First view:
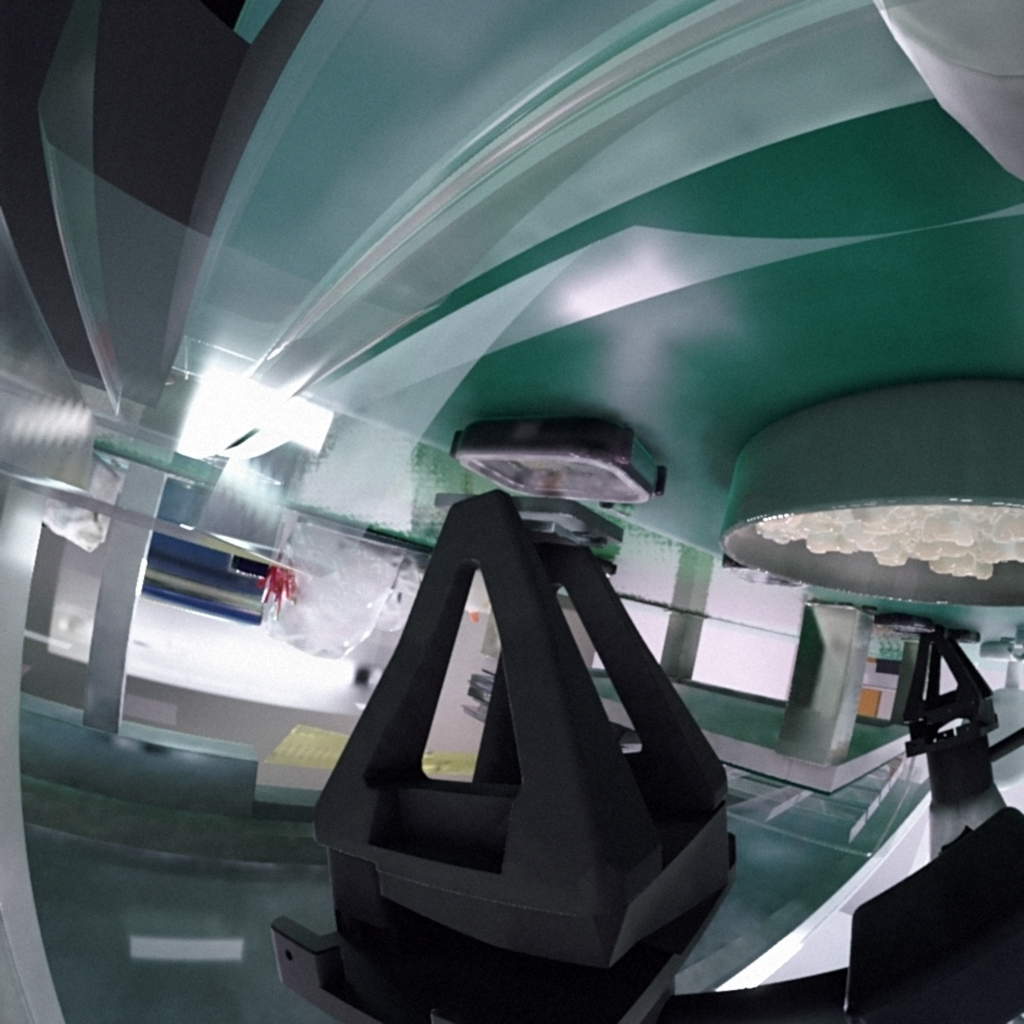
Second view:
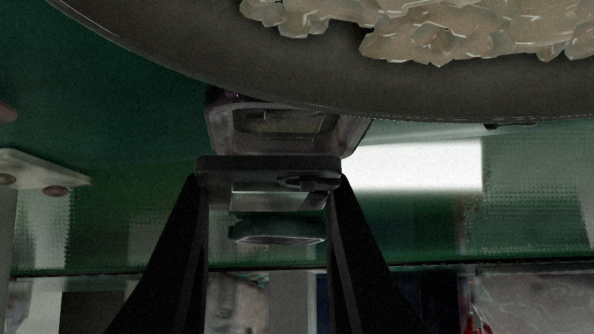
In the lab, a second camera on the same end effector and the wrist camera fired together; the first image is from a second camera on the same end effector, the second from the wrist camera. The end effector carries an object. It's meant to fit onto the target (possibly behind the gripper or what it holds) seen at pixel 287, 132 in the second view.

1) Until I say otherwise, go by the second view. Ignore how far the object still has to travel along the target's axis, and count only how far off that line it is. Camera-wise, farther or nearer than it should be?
Farther
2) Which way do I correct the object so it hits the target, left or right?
right
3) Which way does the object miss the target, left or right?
left
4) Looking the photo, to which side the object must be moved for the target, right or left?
Right
